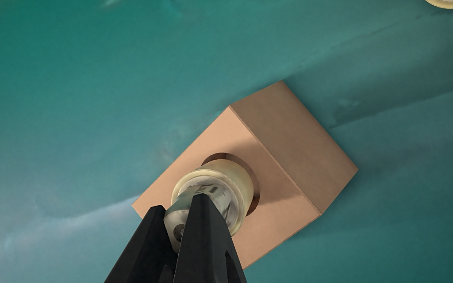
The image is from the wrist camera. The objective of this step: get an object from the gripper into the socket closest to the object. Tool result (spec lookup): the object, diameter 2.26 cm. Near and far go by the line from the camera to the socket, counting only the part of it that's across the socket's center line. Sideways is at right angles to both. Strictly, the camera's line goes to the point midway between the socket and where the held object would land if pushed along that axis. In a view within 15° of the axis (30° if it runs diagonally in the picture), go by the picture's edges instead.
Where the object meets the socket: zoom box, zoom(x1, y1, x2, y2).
zoom(160, 100, 310, 250)
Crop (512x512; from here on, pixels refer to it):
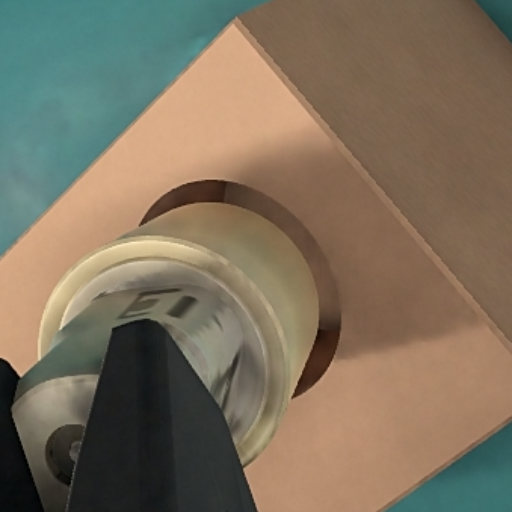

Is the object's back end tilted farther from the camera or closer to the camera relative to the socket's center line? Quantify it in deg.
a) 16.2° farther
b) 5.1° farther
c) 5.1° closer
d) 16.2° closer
d

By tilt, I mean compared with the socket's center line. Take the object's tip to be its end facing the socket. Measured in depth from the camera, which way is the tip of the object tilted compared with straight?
Away from the camera

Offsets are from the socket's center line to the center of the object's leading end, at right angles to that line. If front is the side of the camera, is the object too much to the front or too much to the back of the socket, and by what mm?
Too much to the front, 2.1 mm.

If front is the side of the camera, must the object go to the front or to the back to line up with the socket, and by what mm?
To the back, 2.1 mm.

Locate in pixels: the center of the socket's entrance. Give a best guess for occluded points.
(232, 294)

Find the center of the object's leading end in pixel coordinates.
(218, 302)

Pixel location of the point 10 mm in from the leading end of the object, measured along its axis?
(190, 332)

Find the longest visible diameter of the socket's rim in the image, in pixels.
242

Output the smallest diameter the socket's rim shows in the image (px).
190

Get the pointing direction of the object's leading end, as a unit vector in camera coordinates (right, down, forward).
[0.24, -0.18, 0.95]

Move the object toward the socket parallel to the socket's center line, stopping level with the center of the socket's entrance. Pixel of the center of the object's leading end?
(245, 282)

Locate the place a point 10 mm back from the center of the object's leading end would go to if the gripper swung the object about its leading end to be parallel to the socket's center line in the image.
(164, 342)
